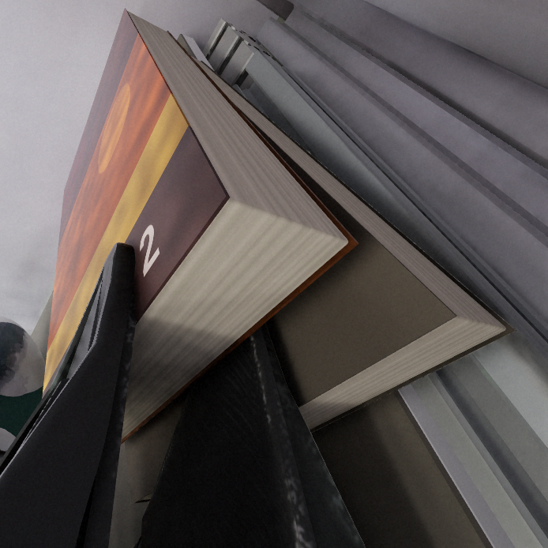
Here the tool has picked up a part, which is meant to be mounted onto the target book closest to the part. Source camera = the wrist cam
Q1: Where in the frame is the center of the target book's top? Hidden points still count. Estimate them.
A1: (155, 222)
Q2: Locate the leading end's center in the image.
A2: (141, 207)
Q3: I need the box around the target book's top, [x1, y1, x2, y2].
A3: [98, 42, 458, 506]
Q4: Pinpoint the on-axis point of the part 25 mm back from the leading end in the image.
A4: (94, 193)
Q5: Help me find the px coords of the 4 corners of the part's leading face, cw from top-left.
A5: (168, 30), (358, 242), (104, 460), (97, 199)
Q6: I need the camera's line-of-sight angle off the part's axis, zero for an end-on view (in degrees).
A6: 71°
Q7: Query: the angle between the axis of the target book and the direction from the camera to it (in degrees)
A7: 65°
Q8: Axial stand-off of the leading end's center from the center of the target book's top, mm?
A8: 7.0 mm
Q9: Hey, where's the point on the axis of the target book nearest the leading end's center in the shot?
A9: (142, 219)
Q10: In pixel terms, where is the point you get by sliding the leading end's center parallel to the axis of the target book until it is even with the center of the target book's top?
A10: (153, 210)
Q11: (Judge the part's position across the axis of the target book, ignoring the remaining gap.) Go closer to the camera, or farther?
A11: Closer.
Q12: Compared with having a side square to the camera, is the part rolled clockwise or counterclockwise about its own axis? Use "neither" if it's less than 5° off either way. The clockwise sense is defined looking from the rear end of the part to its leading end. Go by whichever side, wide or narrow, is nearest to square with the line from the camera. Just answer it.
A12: clockwise
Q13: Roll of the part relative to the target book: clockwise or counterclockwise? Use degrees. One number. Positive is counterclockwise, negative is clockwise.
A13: -1
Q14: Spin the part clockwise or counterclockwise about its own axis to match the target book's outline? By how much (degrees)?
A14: counterclockwise, 1°
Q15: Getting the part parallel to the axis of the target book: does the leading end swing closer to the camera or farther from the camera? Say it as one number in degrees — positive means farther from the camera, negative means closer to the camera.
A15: 3
